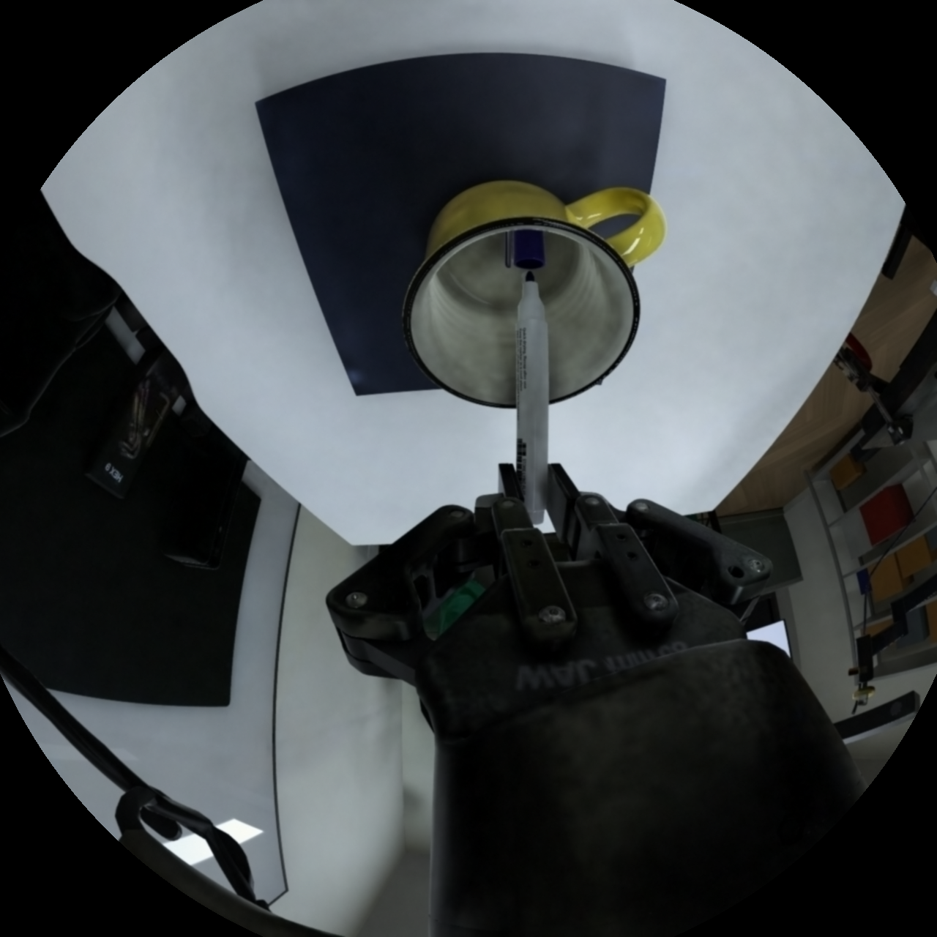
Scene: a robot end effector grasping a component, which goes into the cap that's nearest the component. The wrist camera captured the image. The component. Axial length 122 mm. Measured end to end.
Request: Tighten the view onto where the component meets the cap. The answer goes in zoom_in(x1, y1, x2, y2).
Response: zoom_in(470, 230, 570, 330)
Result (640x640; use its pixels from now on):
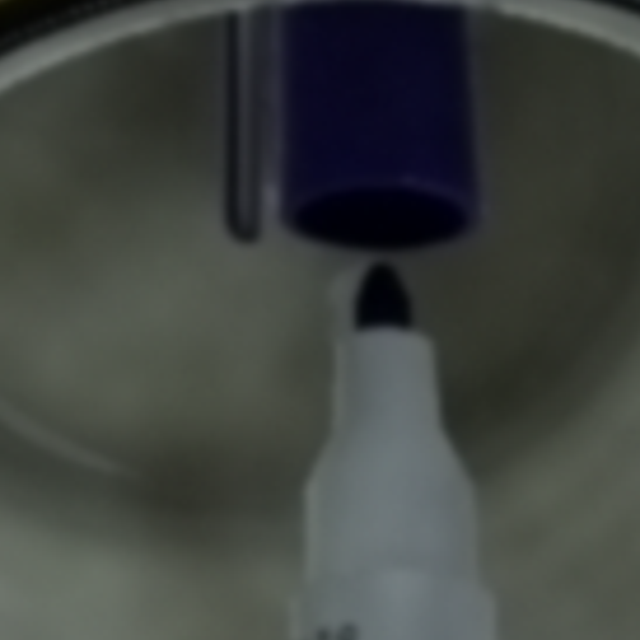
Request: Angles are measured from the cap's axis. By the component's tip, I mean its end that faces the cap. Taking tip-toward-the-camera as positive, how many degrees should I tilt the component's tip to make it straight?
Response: 5.1 degrees
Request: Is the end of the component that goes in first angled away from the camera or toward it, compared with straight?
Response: away
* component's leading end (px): [380, 262]
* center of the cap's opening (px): [380, 218]
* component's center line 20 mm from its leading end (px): [389, 496]
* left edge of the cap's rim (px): [293, 219]
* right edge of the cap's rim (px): [468, 219]
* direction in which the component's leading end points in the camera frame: [0.01, -1.00, -0.10]
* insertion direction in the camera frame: [0.00, -0.98, -0.19]
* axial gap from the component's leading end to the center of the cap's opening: 3.0 mm
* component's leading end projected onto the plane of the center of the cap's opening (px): [379, 227]
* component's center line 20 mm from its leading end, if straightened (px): [387, 503]
